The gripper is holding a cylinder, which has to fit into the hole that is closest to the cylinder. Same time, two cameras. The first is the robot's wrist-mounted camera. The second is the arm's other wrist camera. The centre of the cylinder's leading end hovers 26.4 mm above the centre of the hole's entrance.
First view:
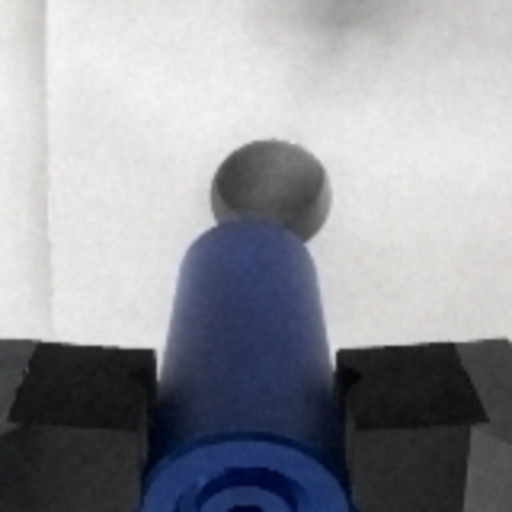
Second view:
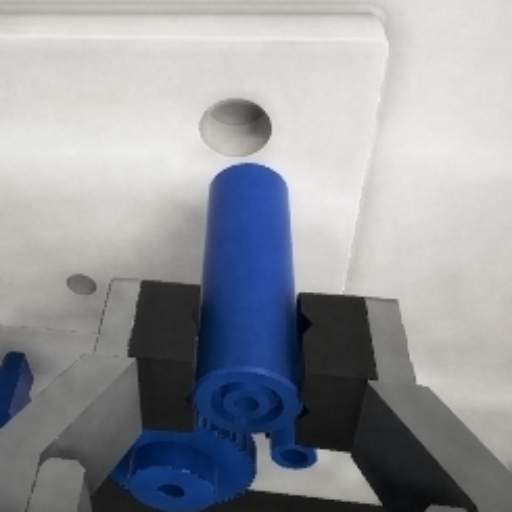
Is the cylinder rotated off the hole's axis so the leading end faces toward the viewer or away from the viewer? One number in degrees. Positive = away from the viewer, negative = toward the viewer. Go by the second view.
1.3
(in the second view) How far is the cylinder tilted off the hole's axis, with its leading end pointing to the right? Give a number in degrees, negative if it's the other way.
-0.3
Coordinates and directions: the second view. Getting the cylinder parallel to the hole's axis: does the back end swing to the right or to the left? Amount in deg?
Left, 0.3°
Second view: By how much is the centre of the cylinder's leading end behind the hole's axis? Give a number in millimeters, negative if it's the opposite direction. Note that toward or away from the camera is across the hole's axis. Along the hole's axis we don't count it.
-3
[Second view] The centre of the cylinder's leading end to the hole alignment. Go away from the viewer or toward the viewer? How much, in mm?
Away, 3 mm
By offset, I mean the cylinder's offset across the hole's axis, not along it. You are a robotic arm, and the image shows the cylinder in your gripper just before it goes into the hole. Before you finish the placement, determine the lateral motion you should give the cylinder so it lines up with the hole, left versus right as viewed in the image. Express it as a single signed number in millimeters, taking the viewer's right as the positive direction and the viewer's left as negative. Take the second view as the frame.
-3 mm
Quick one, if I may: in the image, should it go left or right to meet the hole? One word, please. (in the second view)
left
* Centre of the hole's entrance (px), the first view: x=271, y=196
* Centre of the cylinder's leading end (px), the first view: x=247, y=281
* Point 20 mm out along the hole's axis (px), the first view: x=275, y=242
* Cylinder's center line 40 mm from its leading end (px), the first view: x=246, y=460
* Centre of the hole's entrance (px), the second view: x=234, y=129
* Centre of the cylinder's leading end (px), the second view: x=248, y=193
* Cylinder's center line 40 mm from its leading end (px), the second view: x=246, y=353
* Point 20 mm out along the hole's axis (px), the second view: x=232, y=182
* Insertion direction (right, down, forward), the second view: [0.16, -0.61, 0.78]
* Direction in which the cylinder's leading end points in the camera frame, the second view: [0.16, -0.59, 0.79]
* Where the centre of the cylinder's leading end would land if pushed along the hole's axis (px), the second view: x=249, y=120
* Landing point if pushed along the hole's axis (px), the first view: x=247, y=214
